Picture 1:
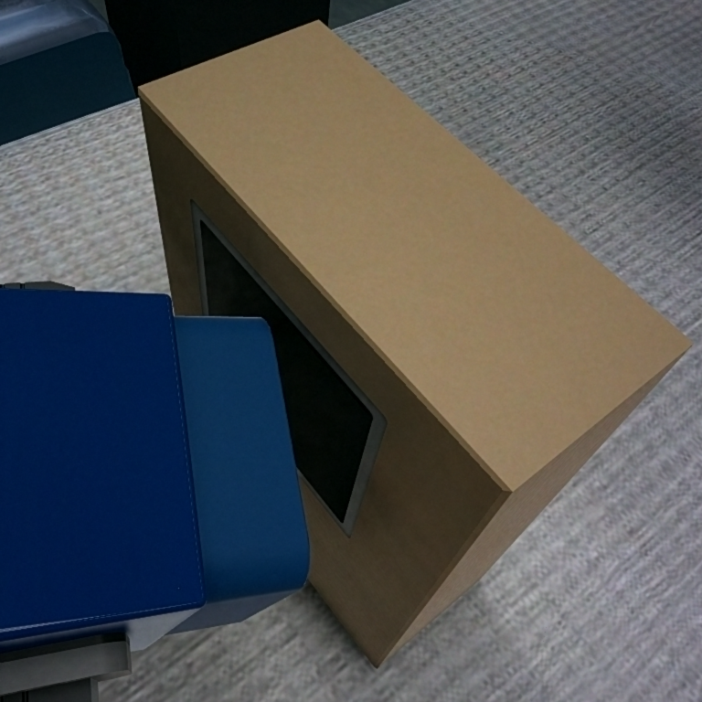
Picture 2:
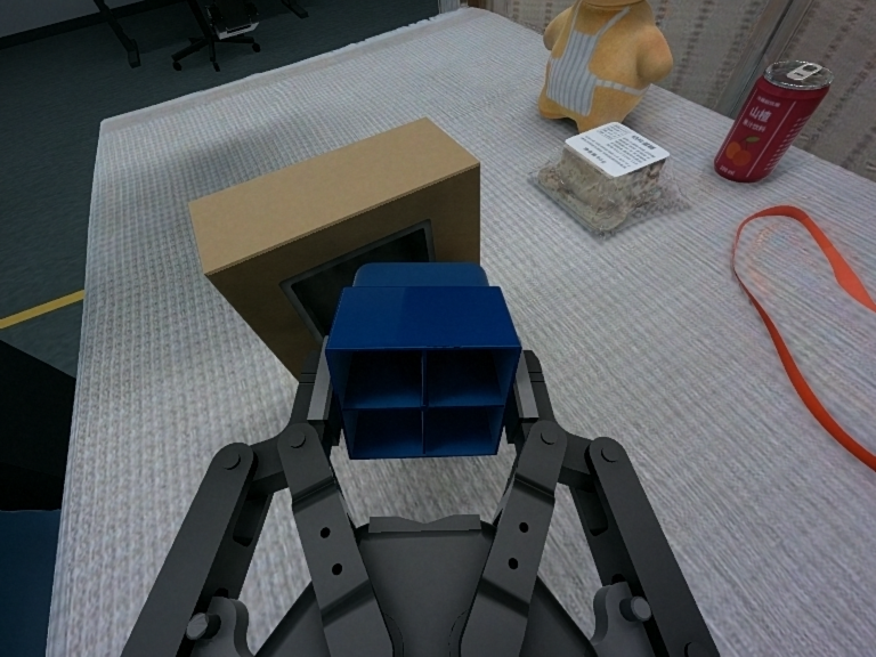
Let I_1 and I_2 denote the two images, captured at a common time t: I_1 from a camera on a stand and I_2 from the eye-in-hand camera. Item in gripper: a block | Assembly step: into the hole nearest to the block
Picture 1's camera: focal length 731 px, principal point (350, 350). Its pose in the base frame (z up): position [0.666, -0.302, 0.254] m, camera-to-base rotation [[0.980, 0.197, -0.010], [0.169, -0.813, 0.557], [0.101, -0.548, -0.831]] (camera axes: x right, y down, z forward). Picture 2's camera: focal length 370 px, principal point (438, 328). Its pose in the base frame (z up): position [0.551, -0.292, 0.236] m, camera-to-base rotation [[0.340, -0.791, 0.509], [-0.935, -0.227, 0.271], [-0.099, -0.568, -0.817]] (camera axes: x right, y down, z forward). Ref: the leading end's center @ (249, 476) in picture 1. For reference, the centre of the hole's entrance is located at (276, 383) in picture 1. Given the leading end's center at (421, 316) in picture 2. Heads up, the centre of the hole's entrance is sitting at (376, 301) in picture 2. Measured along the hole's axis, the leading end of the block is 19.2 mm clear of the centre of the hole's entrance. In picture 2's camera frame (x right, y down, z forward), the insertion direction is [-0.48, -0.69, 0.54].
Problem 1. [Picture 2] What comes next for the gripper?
Tilt the block's back end 20.0° right and 21.1° to the far side, pivoting on its leading end. Twist it 11.1° counterclockwise, as seen from its back end. Move the block 15.2 mm left and 5.3 mm to the near side. Then guide it straight in.
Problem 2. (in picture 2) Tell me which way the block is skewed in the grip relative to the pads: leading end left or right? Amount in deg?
0.5° left
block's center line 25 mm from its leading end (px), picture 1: (141, 484)
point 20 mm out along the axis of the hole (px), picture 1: (209, 424)
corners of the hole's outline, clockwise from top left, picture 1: (199, 216), (373, 415), (342, 525), (213, 362)
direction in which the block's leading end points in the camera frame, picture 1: [0.90, 0.00, 0.44]
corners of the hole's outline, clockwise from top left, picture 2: (289, 285), (424, 227), (437, 312), (337, 361)
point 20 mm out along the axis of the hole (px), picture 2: (392, 328)
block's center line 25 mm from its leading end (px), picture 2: (422, 350)
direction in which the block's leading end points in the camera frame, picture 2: [-0.05, -0.63, 0.78]
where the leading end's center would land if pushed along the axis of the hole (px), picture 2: (404, 291)
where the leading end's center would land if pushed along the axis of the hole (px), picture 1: (314, 433)
